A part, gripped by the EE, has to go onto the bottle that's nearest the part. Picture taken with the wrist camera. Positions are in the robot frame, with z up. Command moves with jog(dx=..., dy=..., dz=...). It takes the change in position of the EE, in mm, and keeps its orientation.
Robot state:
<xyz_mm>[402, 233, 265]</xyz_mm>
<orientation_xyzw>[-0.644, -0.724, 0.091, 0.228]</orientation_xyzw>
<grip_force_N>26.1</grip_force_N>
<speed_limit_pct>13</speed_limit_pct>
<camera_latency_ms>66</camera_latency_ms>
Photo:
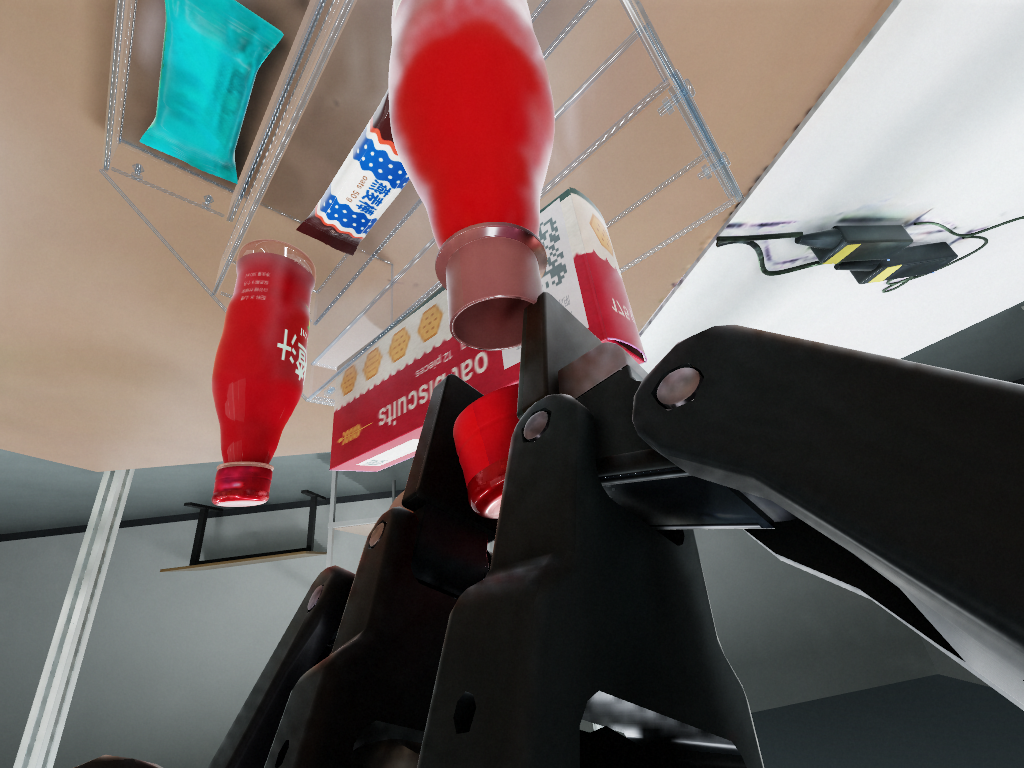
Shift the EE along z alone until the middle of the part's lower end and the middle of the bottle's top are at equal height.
jog(dx=0, dy=0, dz=-21)
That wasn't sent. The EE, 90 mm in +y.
jog(dx=0, dy=90, dz=0)
